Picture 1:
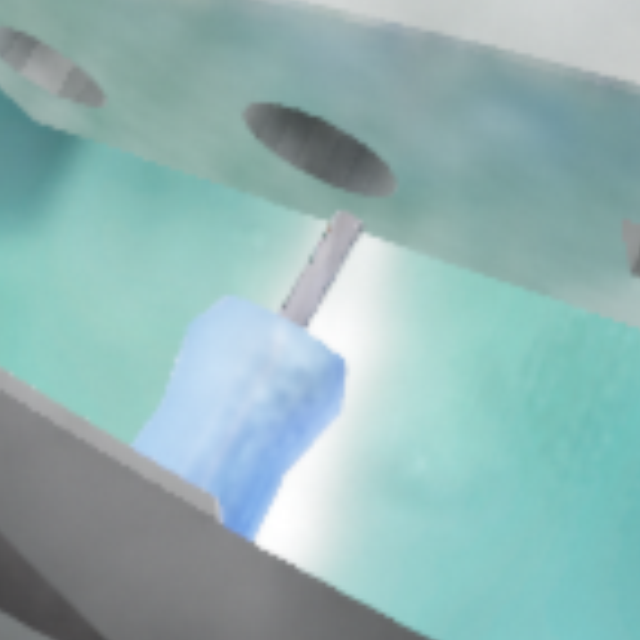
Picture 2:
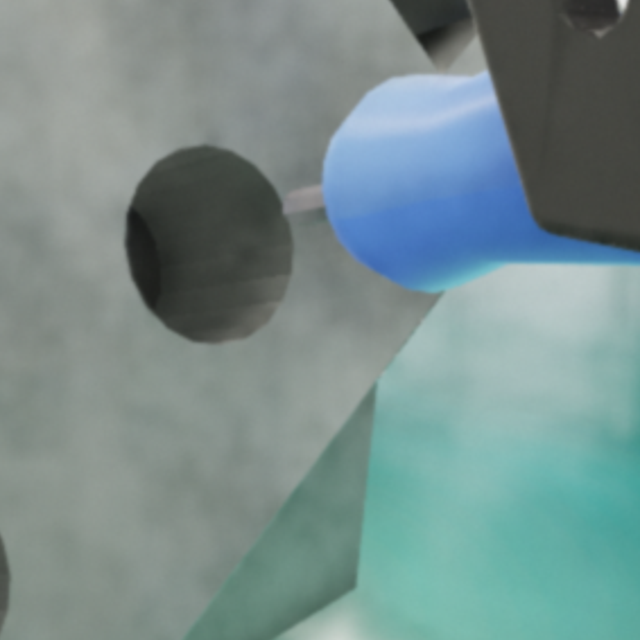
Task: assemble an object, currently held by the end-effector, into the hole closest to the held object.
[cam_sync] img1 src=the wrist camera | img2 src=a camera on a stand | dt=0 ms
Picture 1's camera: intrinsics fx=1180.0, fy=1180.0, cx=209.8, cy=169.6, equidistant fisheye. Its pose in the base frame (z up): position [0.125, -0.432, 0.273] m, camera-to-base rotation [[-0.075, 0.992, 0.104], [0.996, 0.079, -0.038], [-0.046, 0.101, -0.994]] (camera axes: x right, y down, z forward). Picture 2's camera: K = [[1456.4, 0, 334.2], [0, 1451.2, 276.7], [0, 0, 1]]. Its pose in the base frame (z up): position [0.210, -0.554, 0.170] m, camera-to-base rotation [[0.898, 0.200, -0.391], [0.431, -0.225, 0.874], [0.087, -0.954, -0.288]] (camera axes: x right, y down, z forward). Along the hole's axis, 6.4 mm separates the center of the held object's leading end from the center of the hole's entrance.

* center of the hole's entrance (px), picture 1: (319, 151)
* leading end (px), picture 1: (350, 219)
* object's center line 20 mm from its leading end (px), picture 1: (268, 362)
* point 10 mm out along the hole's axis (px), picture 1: (282, 220)
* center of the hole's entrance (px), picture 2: (212, 244)
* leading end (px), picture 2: (297, 208)
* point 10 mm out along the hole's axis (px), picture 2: (268, 233)
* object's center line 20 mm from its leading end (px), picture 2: (418, 184)
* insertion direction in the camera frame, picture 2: [-0.62, 0.10, 0.78]
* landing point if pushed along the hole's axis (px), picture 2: (262, 216)
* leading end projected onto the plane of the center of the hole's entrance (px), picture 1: (373, 174)
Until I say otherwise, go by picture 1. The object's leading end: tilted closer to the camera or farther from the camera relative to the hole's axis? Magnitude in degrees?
1 degree closer
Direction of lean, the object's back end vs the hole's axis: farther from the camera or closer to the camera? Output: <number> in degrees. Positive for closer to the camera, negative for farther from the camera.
-1
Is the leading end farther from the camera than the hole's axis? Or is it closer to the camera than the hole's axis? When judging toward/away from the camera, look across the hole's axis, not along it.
closer
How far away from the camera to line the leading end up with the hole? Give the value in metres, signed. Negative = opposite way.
0.0016
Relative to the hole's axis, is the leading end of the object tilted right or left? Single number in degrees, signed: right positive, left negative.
2
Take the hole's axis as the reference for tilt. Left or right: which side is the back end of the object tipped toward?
Left
